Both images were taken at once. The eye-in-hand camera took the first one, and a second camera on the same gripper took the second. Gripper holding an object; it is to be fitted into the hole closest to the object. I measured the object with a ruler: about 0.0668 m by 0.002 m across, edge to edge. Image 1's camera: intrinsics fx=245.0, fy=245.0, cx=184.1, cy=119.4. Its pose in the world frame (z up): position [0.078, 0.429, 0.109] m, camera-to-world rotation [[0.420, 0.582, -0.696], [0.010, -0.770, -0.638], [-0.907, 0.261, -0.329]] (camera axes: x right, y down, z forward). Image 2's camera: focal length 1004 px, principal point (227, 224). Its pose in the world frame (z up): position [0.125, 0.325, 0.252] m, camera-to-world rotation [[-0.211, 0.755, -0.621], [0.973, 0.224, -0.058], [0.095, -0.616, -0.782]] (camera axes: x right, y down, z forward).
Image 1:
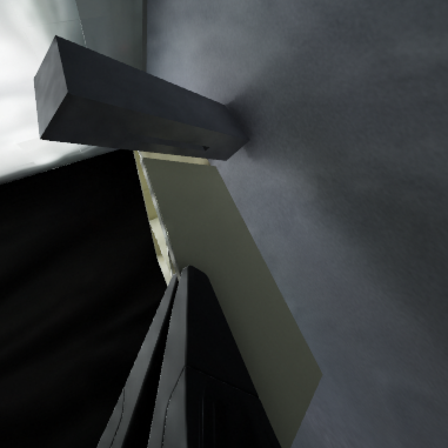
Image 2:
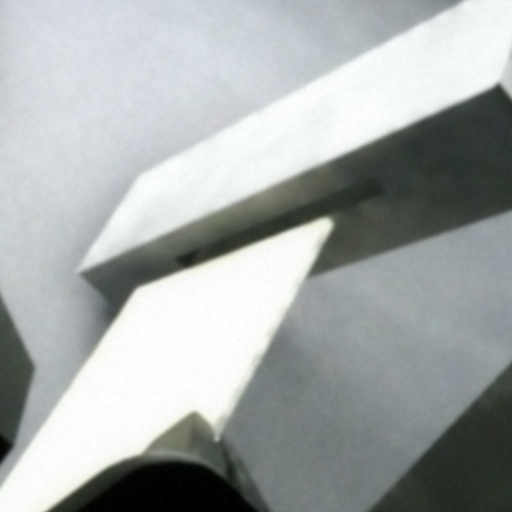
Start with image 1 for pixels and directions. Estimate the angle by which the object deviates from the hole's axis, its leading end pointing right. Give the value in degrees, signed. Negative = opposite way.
+2.8
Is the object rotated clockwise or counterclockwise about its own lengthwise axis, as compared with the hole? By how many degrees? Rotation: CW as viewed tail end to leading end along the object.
1.0° clockwise
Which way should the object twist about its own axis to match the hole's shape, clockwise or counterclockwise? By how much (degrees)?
1.0° counterclockwise
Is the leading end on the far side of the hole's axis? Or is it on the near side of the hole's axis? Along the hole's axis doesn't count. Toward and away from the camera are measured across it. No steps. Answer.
Far side
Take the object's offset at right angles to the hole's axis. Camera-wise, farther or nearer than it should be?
Farther
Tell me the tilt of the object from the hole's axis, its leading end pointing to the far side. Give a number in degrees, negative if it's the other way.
-1.2
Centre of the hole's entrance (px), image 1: (173, 143)
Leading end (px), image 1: (183, 162)
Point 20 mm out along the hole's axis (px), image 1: (187, 170)
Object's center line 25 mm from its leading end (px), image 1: (199, 201)
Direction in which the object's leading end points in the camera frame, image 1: [-0.37, -0.75, 0.55]
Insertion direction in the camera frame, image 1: [-0.41, -0.72, 0.56]
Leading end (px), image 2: (226, 259)
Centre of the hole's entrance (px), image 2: (269, 228)
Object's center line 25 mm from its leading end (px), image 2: (176, 339)
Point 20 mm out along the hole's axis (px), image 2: (236, 292)
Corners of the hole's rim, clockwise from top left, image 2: (174, 258), (373, 176), (387, 192), (187, 270)
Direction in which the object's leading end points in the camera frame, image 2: [0.42, -0.66, 0.62]
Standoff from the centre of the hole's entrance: 0.0115 m
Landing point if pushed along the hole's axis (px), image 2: (245, 224)
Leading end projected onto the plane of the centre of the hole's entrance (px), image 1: (176, 148)
